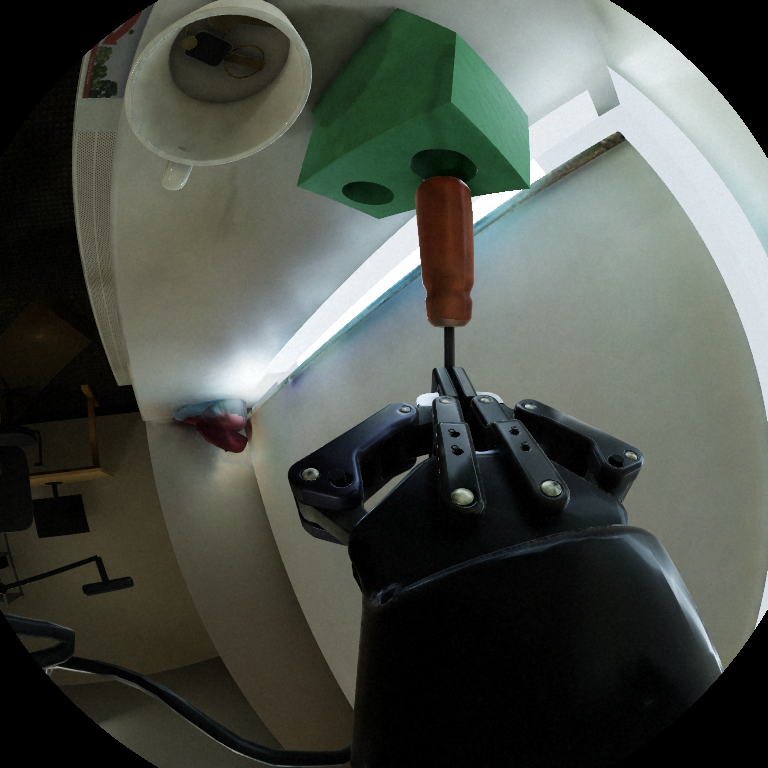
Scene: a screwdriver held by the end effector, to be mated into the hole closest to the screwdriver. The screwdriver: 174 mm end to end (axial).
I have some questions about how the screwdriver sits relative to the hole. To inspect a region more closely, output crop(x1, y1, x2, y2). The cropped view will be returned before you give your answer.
crop(350, 120, 670, 440)
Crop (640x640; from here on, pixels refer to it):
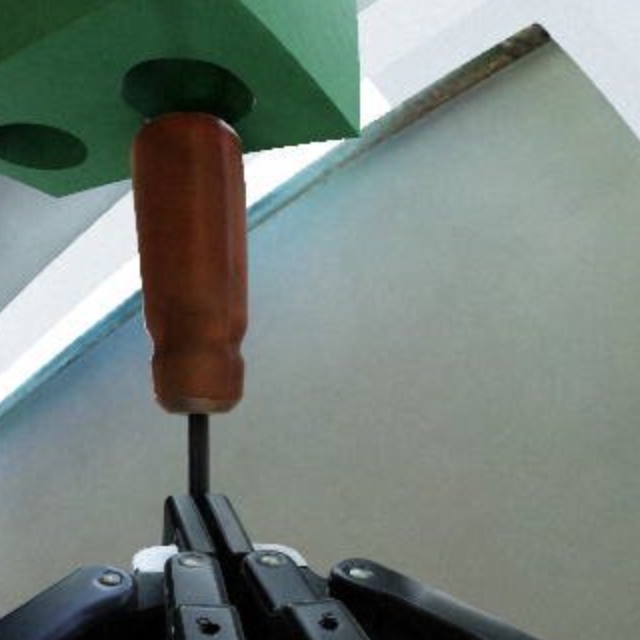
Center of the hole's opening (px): (186, 96)
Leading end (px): (184, 134)
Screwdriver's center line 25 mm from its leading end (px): (190, 206)
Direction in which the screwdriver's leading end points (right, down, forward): [-0.01, -0.99, -0.11]
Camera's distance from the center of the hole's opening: 18.6 cm
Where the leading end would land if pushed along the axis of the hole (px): (186, 123)

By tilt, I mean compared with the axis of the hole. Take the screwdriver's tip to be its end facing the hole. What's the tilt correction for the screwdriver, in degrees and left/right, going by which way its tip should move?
9° right

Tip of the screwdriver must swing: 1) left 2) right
2

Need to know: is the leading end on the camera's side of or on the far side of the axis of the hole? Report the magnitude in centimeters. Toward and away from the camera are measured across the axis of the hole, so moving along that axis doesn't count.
1.61 cm to the far side
